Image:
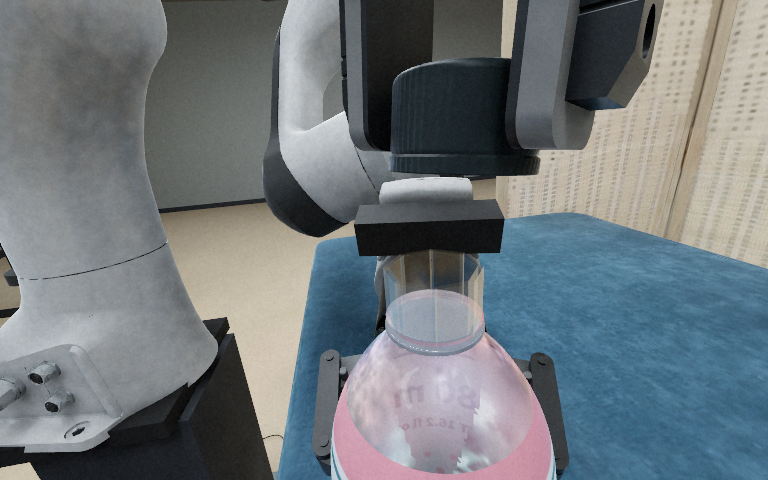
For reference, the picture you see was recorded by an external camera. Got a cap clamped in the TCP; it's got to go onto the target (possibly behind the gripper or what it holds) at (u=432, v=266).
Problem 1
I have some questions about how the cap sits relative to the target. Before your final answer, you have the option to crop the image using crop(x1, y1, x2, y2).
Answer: crop(310, 40, 680, 410)
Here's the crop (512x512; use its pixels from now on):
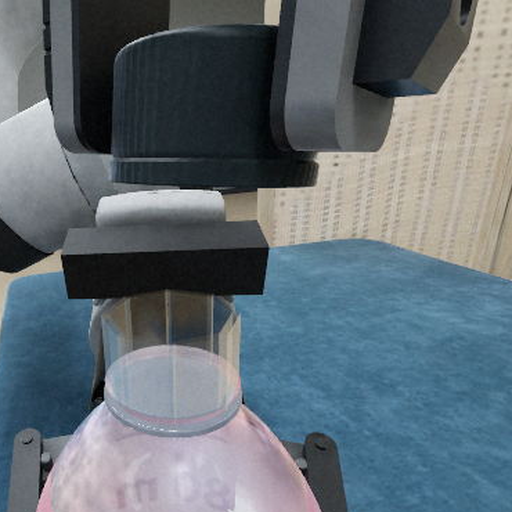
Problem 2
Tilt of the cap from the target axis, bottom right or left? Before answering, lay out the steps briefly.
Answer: Bottom at (207, 182)
10 mm back along its center line: (212, 115)
If it were straight, that would be at (207, 115)
The difference has a component of 5.3 px right
At about 6.84 px/mm, that's 5.3 / 6.84 = 0.8 mm
Its rear end leans asin(0.8 / 10) = 5° that way, so its bottom points left
Answer: Left
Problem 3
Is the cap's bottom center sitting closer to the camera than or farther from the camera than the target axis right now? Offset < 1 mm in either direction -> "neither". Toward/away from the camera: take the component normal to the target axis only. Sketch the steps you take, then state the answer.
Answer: Bottom at (207, 182), target at (169, 313)
Gap along the axis ≈ 24.3 mm
Pushed straight on, it lands at (207, 323)
Its miss has a component of 9.7 px closer to the camera
Scale that way ≈ 2.3 px/mm
Offset = 9.7 / 2.3 = 4.2 mm
Answer: Closer
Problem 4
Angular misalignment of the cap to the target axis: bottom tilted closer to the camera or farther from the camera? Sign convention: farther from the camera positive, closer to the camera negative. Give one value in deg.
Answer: -5
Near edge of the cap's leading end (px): (214, 187)
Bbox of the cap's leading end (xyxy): [108, 179, 316, 188]
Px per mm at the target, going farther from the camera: 2.2
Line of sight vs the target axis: 66°
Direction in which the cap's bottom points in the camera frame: [-0.01, 0.97, 0.25]
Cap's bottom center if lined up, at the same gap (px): (165, 182)
